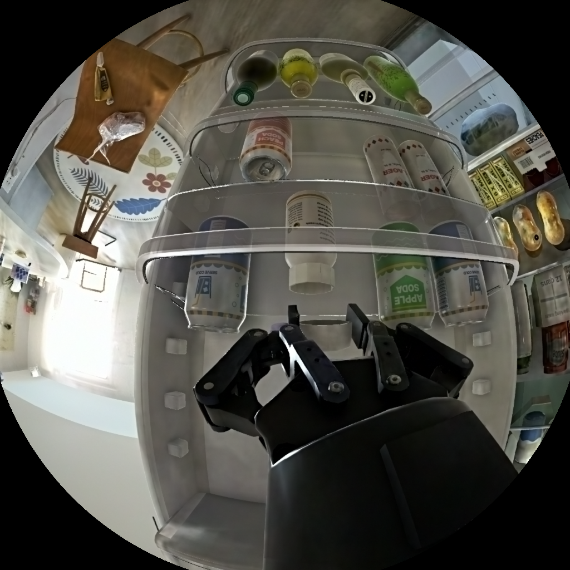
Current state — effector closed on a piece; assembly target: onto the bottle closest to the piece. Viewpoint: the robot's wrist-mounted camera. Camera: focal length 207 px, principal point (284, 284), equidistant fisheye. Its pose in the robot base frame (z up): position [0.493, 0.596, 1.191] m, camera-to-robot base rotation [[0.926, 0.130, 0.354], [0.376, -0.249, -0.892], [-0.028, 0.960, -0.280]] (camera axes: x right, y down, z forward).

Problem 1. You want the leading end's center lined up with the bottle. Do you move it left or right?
left
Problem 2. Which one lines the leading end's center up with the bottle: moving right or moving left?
left
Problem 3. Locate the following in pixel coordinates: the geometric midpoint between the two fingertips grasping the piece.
(321, 315)
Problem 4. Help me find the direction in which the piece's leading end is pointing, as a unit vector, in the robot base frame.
[-0.11, 0.18, -0.98]
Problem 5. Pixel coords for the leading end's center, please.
(323, 322)
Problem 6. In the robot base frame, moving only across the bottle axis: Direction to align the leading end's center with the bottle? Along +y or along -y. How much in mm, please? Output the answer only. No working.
-y, 5.6 mm
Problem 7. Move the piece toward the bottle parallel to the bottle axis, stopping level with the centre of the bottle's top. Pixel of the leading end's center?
(323, 288)
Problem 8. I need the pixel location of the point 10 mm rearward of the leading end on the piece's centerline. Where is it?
(323, 334)
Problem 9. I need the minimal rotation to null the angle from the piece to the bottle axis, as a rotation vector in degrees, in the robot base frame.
[-10, -6, 0]
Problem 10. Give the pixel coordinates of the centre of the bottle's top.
(311, 288)
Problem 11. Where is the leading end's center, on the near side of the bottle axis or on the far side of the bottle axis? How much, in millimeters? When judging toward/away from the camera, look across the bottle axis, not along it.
Unclear from this view: somewhere between 5.0 mm to the near side and 9.0 mm to the far side. I'd look again from closer, or from another side.
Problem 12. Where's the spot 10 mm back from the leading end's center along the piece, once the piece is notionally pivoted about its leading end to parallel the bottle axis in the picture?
(323, 334)
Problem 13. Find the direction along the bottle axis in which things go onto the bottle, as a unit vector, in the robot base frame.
[0.00, 0.00, -1.00]
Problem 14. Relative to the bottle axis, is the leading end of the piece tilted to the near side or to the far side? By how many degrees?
near side, 12°
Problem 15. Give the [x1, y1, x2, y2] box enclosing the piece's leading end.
[295, 319, 351, 325]
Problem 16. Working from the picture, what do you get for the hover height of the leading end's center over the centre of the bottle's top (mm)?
27.4 mm
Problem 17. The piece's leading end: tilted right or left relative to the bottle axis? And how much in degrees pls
0°
